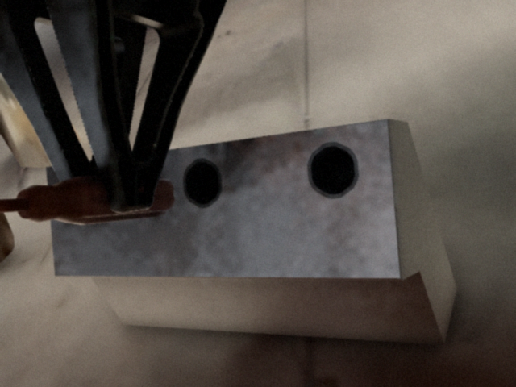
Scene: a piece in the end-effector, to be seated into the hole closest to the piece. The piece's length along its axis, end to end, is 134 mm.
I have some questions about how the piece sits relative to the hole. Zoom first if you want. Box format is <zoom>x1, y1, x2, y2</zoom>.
<zoom>50, 90, 290, 330</zoom>
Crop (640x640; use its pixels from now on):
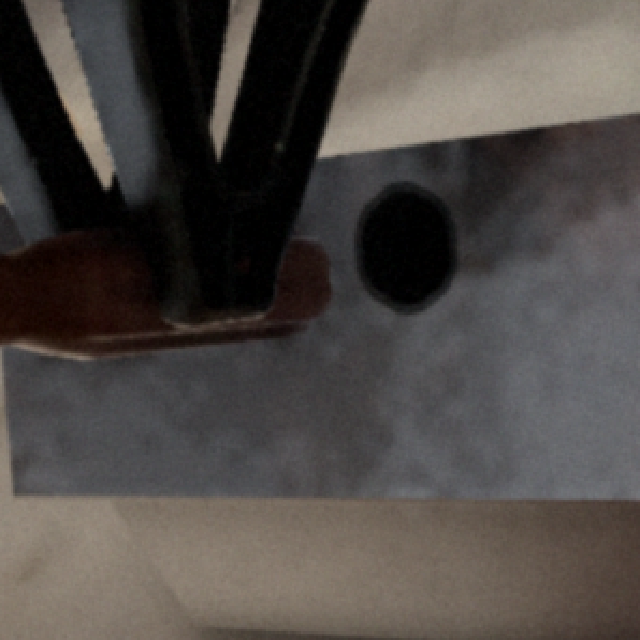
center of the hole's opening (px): (405, 248)
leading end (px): (299, 279)
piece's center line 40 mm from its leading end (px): (54, 296)
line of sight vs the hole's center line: 37 deg
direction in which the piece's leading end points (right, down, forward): [0.51, -0.04, 0.86]
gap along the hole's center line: 14 mm
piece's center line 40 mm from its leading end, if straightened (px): (49, 297)
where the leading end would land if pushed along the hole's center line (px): (369, 274)

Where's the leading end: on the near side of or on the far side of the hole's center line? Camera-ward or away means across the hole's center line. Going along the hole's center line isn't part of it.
far side

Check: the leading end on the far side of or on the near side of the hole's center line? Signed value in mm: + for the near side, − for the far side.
-6

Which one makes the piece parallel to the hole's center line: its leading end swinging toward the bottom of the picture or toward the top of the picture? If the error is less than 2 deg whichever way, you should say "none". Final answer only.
none

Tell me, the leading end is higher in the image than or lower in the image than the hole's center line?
lower

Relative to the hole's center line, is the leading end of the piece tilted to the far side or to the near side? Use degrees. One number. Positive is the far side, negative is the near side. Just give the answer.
1
